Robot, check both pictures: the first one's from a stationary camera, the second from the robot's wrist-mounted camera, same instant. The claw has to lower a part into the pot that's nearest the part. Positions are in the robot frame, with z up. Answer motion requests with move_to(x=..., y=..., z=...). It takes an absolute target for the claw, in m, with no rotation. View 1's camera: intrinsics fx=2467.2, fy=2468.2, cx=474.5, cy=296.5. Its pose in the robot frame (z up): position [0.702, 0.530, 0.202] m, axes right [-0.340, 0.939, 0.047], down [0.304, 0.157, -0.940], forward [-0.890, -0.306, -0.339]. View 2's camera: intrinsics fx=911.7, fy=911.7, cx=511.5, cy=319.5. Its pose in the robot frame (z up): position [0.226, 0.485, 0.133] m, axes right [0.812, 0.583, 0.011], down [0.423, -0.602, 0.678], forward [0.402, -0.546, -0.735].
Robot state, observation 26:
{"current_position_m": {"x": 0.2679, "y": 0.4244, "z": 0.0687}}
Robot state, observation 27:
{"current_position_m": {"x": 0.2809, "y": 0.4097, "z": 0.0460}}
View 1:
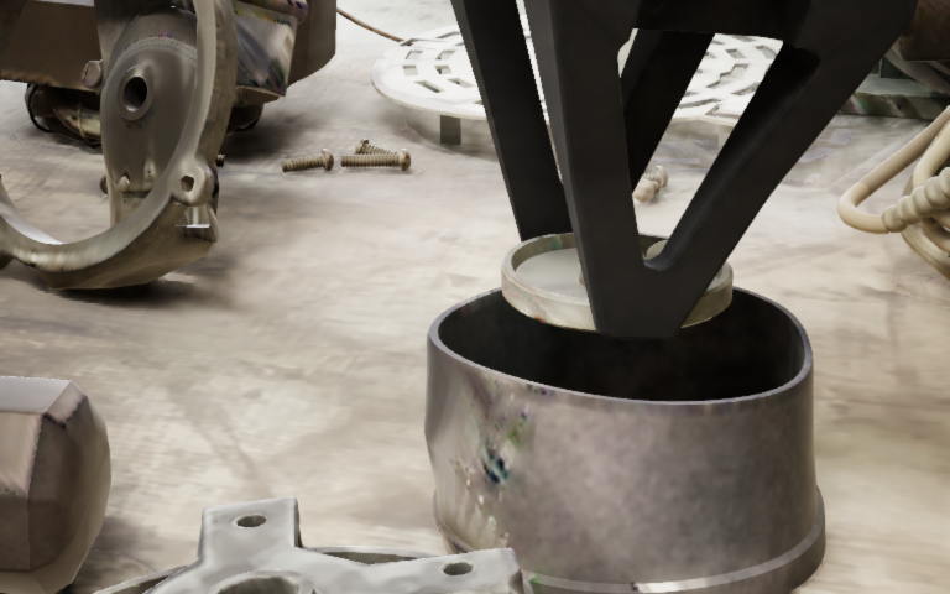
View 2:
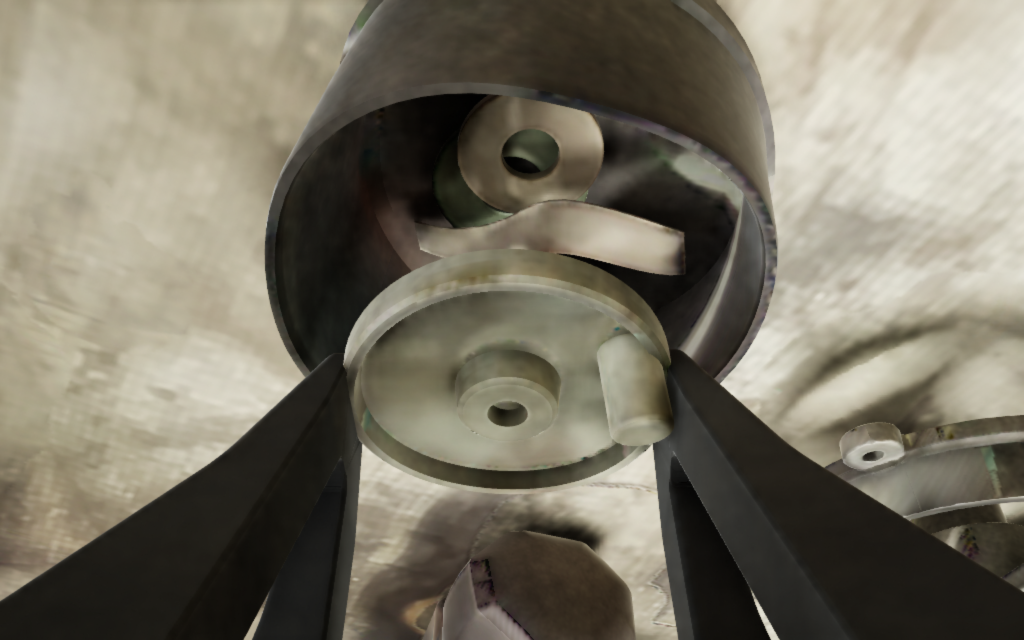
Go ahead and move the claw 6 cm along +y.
move_to(x=0.2809, y=0.4697, z=0.0460)
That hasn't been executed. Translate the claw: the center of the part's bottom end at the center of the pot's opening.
move_to(x=0.2795, y=0.4123, z=0.0385)
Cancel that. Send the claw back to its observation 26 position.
move_to(x=0.2679, y=0.4244, z=0.0687)
